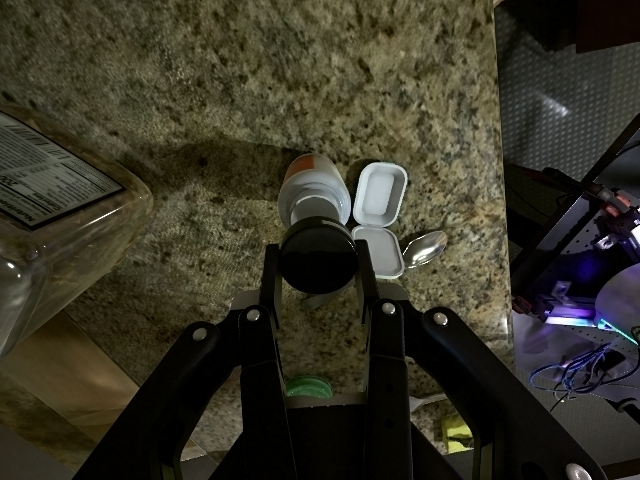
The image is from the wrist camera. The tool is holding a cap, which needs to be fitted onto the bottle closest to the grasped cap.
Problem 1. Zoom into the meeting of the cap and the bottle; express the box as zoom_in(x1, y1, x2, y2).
zoom_in(230, 190, 360, 320)
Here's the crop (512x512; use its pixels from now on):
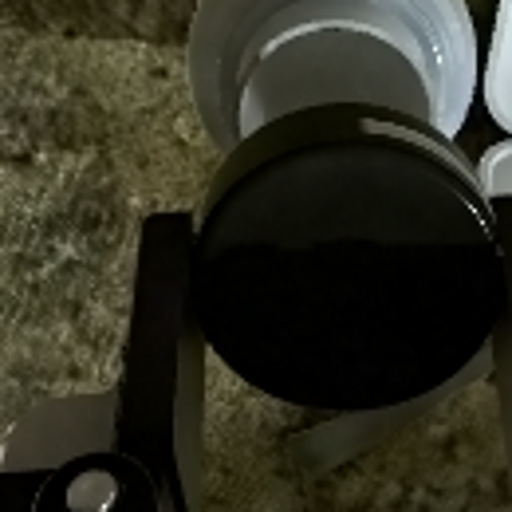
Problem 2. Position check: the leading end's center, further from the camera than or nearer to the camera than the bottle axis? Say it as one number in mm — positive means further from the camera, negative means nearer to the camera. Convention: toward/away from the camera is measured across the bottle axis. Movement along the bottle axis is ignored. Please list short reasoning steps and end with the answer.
Leading end at [345, 235], bottle at [335, 120]
Gap along the axis ≈ 21.8 mm
Pushed straight on, it lands at [341, 170]
Its miss has a component of 50.6 px further from the camera
Scale that way ≈ 5.99 px/mm
Offset = 50.6 / 5.99 = 8.4 mm
Answer: 8.4
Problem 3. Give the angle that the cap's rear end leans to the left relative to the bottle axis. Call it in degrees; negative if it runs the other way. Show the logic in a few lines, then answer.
Leading end at [345, 235]
10 mm back along its center line: [348, 273]
If it were straight, that would be at [348, 271]
The difference has a component of 0.2 px to the left
At about 7.76 px/mm, that's 0.2 / 7.76 = 0.0 mm
Its rear end leans asin(0.0 / 10) = 0° that way
Answer: 0
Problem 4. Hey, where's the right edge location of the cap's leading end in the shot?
[490, 226]
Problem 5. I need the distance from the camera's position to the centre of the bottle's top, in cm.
16.3 cm
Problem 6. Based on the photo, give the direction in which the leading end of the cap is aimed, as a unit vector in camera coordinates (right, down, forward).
[-0.04, -0.46, 0.89]
